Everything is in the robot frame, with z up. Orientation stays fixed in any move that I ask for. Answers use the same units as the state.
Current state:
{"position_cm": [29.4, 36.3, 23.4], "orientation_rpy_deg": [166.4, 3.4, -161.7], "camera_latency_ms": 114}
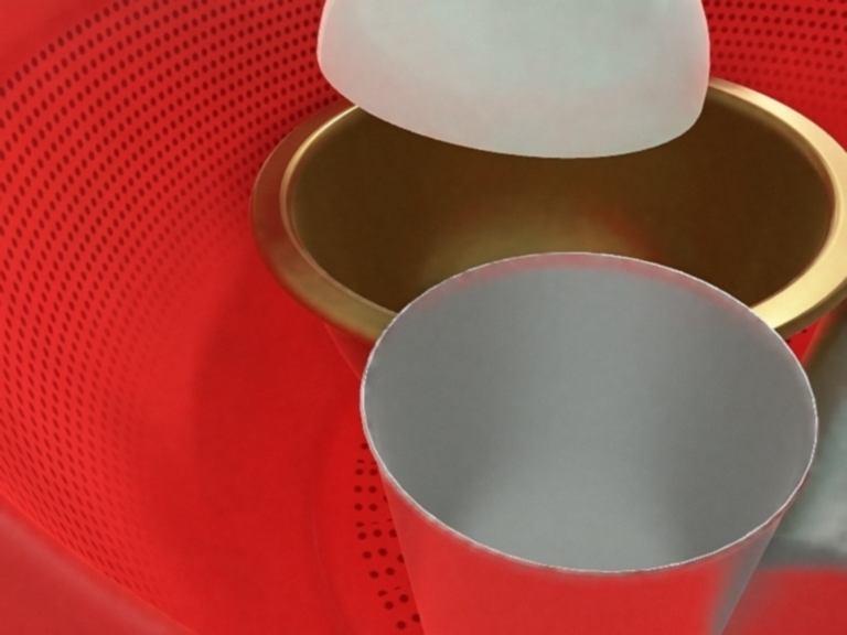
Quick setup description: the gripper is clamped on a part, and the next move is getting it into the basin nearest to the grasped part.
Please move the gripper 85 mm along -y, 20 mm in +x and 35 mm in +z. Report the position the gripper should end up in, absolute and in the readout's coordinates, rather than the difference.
[31.4, 27.8, 26.9]
